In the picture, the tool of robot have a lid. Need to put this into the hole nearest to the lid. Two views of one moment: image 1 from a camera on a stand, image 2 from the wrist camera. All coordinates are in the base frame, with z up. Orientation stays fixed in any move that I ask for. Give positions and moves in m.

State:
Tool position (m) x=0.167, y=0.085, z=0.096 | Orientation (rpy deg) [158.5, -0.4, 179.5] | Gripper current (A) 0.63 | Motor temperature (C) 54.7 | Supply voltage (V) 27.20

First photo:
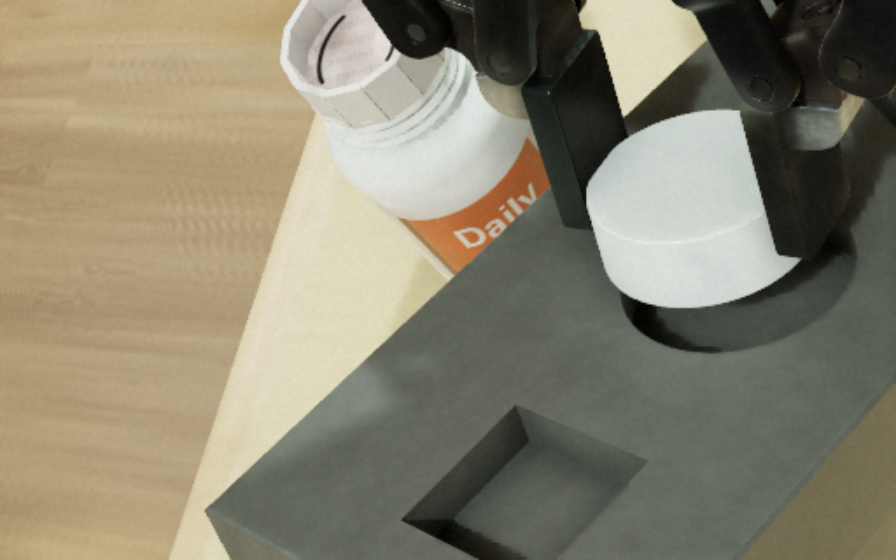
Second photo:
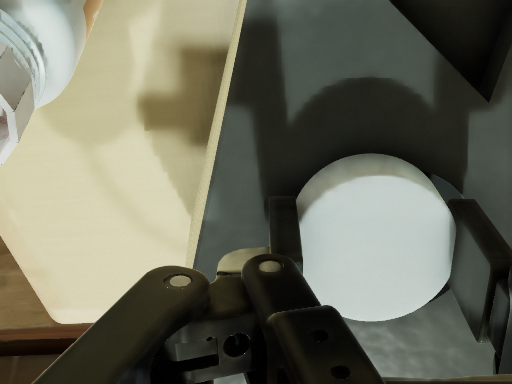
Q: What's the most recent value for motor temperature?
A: 54.7 C

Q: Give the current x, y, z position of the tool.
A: x=0.167, y=0.085, z=0.096

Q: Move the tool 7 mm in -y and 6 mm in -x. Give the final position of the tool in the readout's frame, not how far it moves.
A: x=0.161, y=0.078, z=0.096
